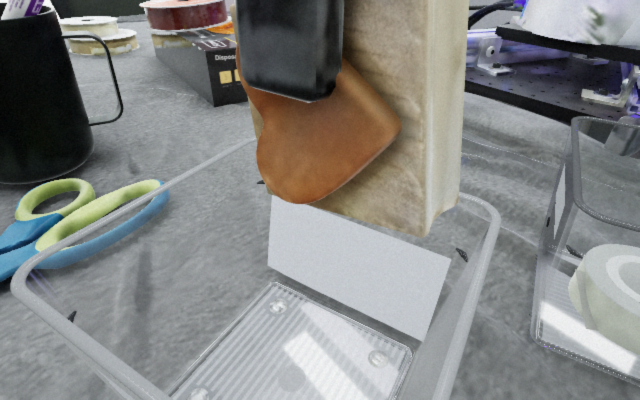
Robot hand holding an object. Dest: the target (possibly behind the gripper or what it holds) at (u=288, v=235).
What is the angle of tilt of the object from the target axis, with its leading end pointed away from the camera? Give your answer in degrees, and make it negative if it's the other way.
-9
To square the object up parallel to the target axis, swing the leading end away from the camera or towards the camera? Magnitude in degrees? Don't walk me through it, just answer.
away, 9°
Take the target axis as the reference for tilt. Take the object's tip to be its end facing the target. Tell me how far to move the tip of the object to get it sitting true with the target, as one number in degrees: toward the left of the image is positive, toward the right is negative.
9°
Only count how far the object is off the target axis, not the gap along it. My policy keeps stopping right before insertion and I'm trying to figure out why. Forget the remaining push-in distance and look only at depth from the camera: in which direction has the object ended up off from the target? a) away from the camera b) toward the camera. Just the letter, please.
a
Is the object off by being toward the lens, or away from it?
Away from the lens, 4.7 mm.
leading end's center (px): x=354, y=198
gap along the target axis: 10.0 mm
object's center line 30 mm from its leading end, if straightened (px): x=365, y=89
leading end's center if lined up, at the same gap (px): x=287, y=206
